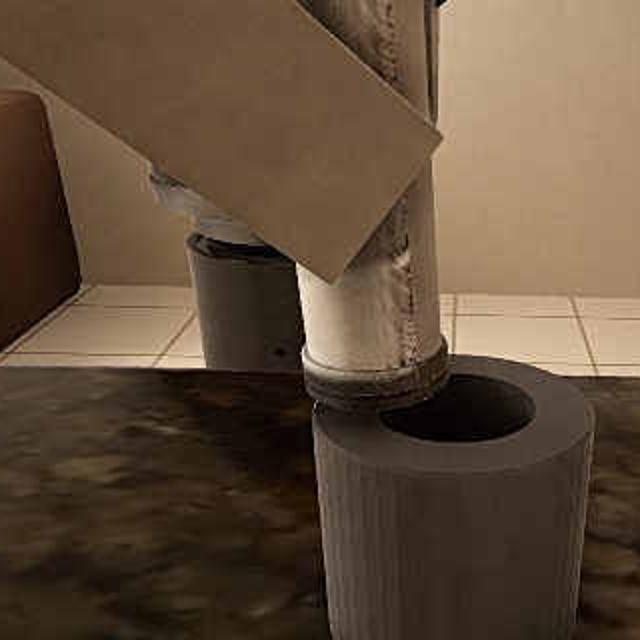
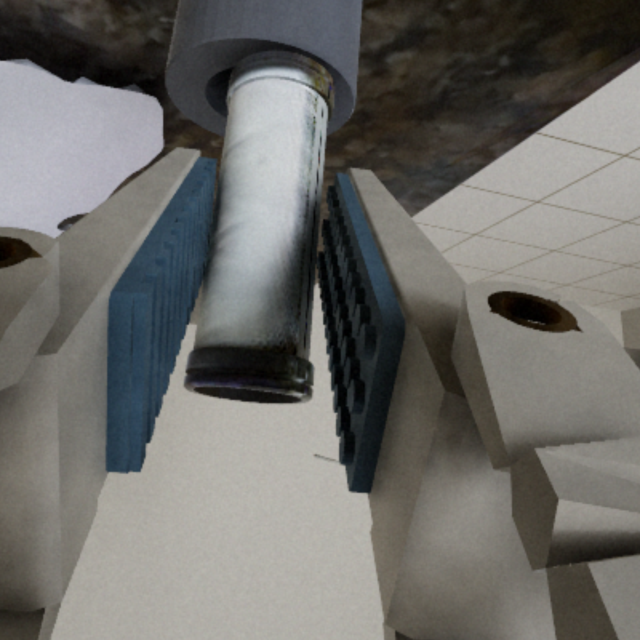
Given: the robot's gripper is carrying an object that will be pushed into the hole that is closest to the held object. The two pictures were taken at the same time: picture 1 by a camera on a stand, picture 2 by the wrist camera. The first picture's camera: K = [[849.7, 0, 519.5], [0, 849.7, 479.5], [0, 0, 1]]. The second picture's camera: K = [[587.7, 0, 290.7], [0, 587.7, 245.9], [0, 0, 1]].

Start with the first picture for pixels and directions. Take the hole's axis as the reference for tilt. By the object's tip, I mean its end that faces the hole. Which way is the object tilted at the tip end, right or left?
Right

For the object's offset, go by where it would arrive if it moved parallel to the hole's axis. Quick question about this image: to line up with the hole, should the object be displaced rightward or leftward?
It should be displaced rightward.

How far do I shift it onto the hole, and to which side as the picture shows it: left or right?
10.7 mm to the right

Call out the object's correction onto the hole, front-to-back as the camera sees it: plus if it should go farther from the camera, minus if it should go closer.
-2.7 mm
